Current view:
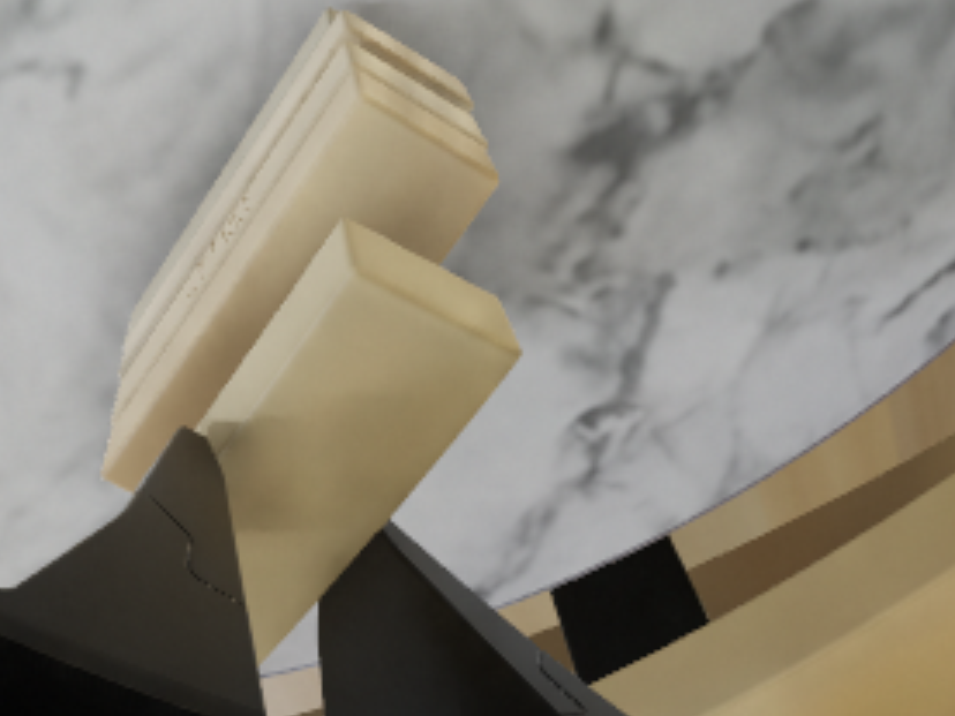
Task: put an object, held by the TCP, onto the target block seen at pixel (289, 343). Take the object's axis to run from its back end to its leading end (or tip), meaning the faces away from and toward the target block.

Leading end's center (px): (269,467)
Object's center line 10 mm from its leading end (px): (271,513)
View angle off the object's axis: 38°
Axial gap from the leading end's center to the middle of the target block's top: 13 mm
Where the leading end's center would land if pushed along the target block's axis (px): (269,415)
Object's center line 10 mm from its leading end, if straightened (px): (269,510)
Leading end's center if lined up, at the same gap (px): (290,391)
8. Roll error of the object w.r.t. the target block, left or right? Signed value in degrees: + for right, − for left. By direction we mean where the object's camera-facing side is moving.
-1
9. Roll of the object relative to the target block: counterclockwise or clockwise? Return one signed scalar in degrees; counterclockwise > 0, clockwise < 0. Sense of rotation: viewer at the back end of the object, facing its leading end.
1
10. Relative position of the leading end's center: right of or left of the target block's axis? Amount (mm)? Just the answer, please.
Left, 3 mm
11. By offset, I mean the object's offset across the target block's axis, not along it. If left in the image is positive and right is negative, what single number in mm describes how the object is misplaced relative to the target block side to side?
+3 mm
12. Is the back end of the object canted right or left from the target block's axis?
Right
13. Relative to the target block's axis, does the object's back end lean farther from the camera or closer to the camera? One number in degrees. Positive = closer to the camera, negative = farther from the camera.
-3
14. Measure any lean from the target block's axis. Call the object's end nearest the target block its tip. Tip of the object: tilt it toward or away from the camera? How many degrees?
Away, 3°
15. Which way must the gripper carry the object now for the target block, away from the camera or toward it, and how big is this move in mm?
Toward the camera, 12 mm.
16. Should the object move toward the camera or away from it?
toward
